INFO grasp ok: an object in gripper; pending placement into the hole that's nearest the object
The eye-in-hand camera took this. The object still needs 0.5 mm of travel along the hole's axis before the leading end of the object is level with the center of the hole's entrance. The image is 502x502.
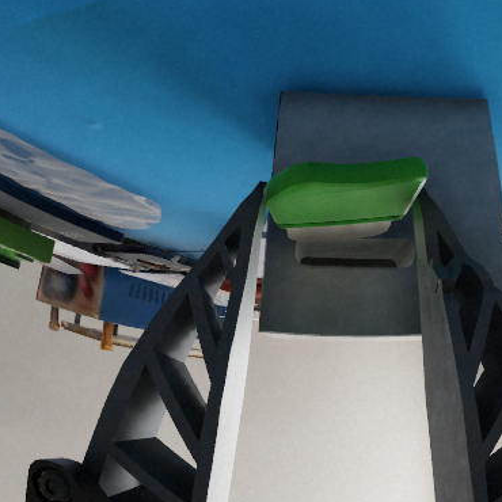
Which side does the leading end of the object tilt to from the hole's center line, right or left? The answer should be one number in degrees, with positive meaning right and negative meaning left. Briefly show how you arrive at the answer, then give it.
Leading end at (337, 239)
30 mm back along its center line: (341, 203)
If it were straight, that would be at (345, 204)
The difference has a component of 4.4 px left
At about 4.98 px/mm, that's 4.4 / 4.98 = 0.9 mm
Its back end leans asin(0.9 / 30) = 2° that way, so its leading end points right
Final answer: 2

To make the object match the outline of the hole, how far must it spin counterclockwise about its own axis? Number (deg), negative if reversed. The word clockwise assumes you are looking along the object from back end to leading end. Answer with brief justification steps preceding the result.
Across its leading end, its midline runs from (298, 241) to (376, 235)
Matched to the hole, that would run from (298, 237) to (377, 240)
So it's rolled about 6° counterclockwise
Final answer: -6

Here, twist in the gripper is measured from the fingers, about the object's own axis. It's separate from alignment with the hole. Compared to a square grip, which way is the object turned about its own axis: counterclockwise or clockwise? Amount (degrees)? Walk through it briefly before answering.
Across its leading end, its midline runs from (298, 241) to (376, 235)
Square in the fingers, that would run from (298, 238) to (377, 239)
So it's rolled about 6° counterclockwise
Final answer: 6° counterclockwise

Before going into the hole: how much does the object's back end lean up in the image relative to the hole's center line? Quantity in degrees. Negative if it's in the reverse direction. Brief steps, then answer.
Leading end at (337, 239)
30 mm back along its center line: (341, 203)
If it were straight, that would be at (345, 204)
The difference has a component of 0.9 px up in the image
At about 4.64 px/mm, that's 0.9 / 4.64 = 0.2 mm
Its back end leans asin(0.2 / 30) = 0° that way
Final answer: 0

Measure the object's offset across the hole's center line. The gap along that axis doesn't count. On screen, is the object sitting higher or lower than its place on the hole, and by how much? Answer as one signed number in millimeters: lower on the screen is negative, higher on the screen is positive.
+3.4 mm

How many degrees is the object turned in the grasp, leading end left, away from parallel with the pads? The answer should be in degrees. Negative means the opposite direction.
-2
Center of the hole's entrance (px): (355, 252)
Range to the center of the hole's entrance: 12.4 cm
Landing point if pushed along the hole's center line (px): (337, 239)
